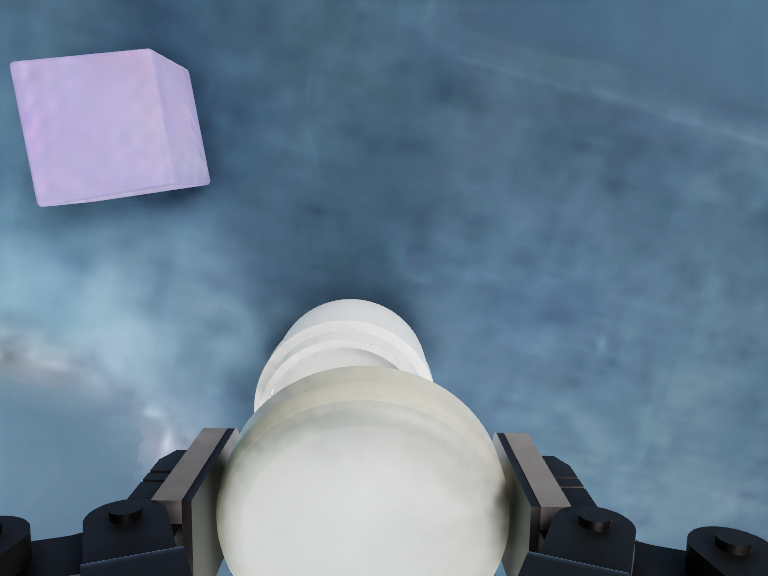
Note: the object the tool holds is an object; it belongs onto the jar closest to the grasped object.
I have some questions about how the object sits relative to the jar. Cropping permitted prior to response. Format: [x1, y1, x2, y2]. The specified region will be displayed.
[50, 126, 500, 576]
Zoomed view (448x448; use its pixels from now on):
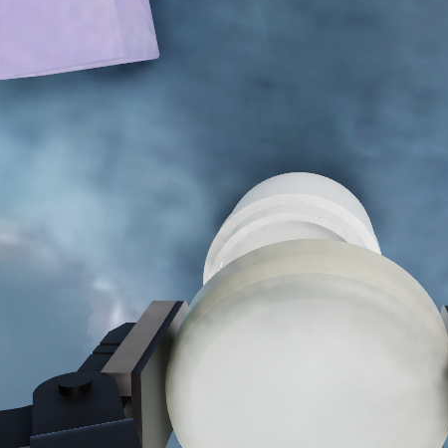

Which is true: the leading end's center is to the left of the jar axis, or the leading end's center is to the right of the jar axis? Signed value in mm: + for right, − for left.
6.0

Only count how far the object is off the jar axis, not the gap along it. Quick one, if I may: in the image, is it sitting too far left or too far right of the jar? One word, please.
right

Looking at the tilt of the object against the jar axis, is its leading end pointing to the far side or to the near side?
near side

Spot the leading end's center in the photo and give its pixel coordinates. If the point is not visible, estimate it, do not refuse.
(313, 364)

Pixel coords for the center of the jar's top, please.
(292, 297)

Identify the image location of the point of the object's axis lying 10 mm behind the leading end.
(311, 394)

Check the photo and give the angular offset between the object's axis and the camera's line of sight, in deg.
32

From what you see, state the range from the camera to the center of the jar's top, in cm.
18.3 cm

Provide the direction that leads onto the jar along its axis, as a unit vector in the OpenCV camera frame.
[-0.01, -0.16, 0.99]

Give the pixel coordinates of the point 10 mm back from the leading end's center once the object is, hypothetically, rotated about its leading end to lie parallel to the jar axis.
(311, 388)
